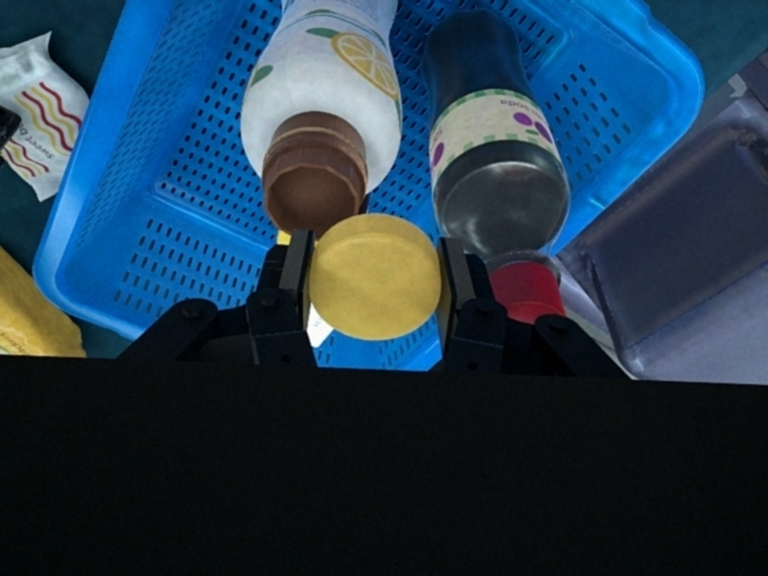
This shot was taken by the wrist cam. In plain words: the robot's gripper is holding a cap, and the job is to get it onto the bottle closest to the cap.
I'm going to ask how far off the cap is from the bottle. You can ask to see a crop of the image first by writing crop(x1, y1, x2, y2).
crop(230, 20, 600, 390)
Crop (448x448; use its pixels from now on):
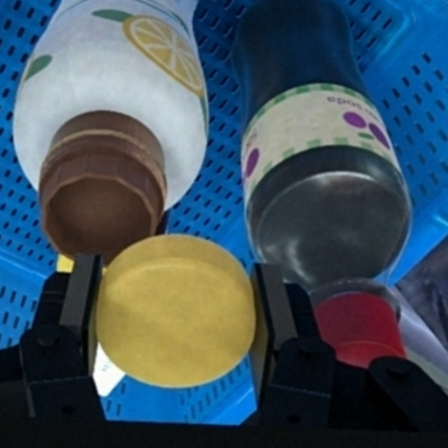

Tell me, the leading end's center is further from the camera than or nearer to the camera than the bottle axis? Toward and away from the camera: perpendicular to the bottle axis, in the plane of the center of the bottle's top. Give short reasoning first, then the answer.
Leading end at (175, 298), bottle at (98, 223)
Gap along the axis ≈ 33.3 mm
Pushed straight on, it lands at (177, 222)
Its miss has a component of 7.2 px nearer to the camera
Scale that way ≈ 2.76 px/mm
Offset = 7.2 / 2.76 = 2.6 mm
So: nearer

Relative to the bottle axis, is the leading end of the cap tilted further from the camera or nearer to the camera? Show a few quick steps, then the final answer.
Leading end at (175, 298)
10 mm back along its center line: (175, 321)
If it were straight, that would be at (175, 324)
The difference has a component of 3.4 px nearer to the camera
At about 2.86 px/mm, that's 3.4 / 2.86 = 1.2 mm
Its back end leans asin(1.2 / 10) = 7° that way, so its leading end points further from the camera
So: further

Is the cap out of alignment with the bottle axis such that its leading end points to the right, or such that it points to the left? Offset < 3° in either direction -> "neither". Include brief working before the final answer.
Leading end at (175, 298)
10 mm back along its center line: (175, 321)
If it were straight, that would be at (175, 324)
The difference has a component of 0.4 px to the left
At about 3.94 px/mm, that's 0.4 / 3.94 = 0.1 mm
Its back end leans asin(0.1 / 10) = 1° that way, so its leading end points to the right
So: neither
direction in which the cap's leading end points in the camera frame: [0.00, -0.60, 0.80]
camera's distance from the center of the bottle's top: 23.6 cm
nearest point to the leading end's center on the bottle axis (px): (88, 298)
